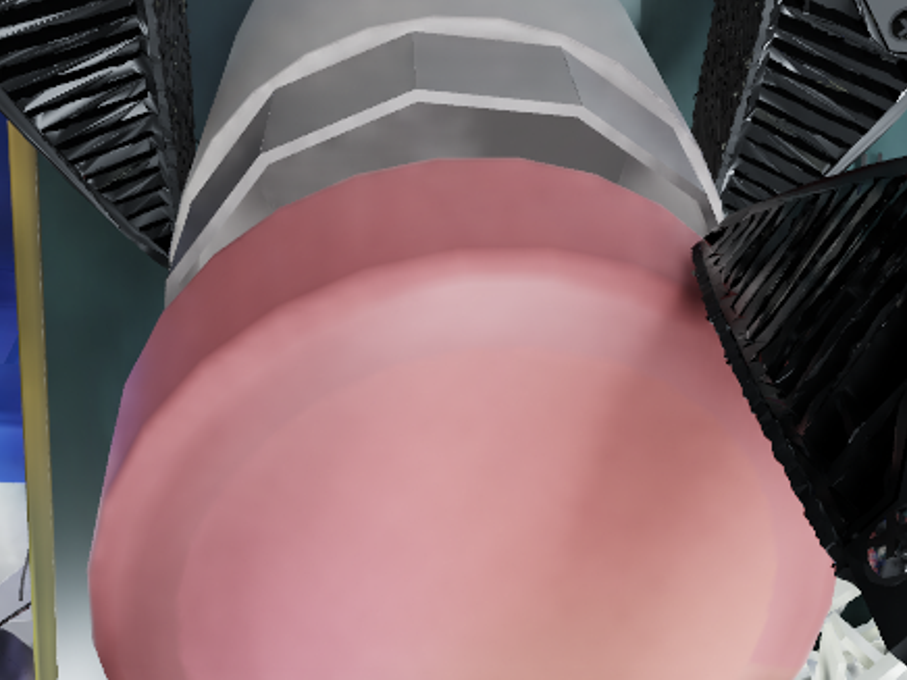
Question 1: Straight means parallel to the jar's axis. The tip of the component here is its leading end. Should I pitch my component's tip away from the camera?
Yes.
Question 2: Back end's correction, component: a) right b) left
b
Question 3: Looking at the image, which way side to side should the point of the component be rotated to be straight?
Right
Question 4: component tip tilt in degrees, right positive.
-4
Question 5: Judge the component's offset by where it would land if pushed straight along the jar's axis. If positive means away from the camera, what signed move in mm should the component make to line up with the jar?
-8.4 mm
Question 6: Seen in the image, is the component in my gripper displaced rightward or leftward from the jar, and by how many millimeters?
Leftward, 1.0 mm
